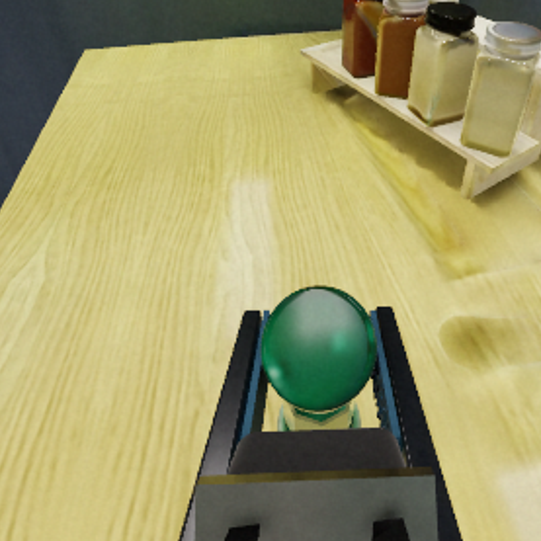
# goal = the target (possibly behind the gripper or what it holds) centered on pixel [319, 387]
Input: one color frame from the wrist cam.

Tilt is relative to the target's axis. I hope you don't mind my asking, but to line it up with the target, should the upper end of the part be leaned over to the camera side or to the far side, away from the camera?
Far side

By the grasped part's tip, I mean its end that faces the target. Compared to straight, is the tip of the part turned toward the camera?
No

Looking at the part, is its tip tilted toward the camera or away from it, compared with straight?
away

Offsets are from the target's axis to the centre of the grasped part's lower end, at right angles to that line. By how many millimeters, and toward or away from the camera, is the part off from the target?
8 mm toward the camera.

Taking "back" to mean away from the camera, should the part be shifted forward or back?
back

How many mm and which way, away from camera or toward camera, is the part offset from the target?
8 mm toward the camera.
